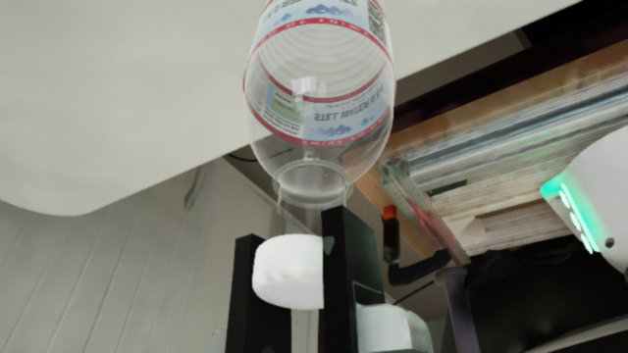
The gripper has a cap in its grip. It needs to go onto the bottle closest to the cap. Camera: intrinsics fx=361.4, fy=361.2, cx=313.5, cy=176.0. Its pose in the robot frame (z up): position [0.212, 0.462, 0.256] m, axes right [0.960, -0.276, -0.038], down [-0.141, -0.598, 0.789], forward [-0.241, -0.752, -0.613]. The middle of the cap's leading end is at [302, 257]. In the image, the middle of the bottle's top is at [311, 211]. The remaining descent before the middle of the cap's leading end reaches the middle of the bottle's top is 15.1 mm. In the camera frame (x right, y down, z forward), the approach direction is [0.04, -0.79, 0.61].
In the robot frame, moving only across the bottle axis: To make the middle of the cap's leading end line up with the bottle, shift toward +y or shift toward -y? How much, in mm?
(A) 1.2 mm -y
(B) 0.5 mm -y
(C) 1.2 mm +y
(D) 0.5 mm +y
C
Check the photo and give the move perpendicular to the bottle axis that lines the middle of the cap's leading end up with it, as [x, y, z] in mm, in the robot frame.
[2.5, 1.2, 0.0]
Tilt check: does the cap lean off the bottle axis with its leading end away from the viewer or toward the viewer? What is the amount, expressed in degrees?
1° away
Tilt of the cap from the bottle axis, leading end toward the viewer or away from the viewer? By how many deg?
1° away
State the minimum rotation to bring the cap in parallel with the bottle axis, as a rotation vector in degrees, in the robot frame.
[1, 0, 0]
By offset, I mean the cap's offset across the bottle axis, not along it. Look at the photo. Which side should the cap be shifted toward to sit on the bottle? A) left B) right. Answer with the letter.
B
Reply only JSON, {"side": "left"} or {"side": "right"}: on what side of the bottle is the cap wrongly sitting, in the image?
{"side": "left"}
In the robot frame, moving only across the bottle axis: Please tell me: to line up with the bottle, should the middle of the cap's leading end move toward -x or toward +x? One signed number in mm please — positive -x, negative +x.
-2.5
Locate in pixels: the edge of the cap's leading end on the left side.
[256, 254]
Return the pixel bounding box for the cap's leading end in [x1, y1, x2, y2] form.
[256, 233, 349, 276]
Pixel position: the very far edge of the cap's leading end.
[302, 276]
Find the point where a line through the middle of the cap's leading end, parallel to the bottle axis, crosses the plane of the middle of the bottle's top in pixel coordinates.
[305, 214]
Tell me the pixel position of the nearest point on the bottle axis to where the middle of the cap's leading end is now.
[309, 254]
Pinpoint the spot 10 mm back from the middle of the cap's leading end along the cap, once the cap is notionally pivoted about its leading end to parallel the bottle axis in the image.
[300, 289]
